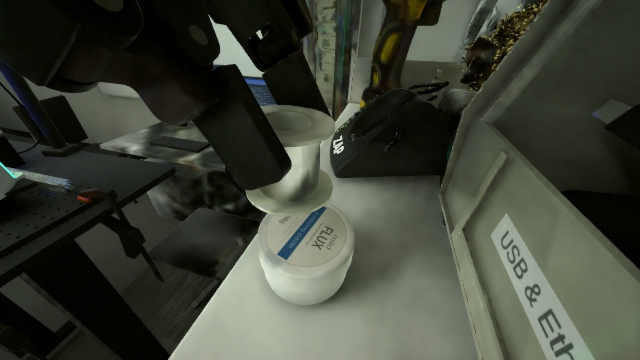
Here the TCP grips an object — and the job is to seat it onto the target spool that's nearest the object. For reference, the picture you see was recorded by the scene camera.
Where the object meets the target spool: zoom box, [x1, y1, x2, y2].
[130, 70, 380, 320]
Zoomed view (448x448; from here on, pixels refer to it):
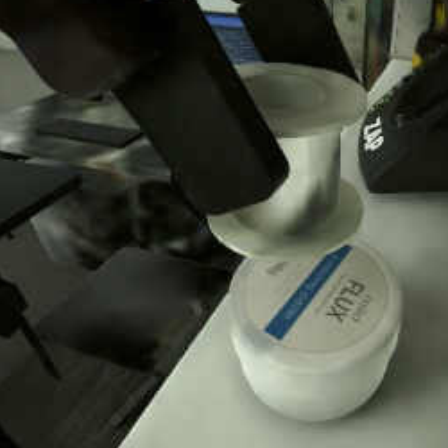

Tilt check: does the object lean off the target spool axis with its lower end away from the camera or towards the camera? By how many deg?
Away, 1°

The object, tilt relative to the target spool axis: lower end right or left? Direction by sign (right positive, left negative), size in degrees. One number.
-1

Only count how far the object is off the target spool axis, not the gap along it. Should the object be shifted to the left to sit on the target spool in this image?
No

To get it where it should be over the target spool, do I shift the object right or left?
right

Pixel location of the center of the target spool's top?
(315, 285)

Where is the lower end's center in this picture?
(286, 207)

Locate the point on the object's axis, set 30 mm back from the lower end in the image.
(281, 102)

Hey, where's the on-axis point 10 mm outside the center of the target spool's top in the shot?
(315, 261)

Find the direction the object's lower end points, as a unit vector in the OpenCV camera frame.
[-0.04, 0.83, 0.56]

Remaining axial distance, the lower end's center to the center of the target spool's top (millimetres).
30 mm

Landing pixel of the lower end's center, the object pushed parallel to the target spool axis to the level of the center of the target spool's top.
(291, 284)
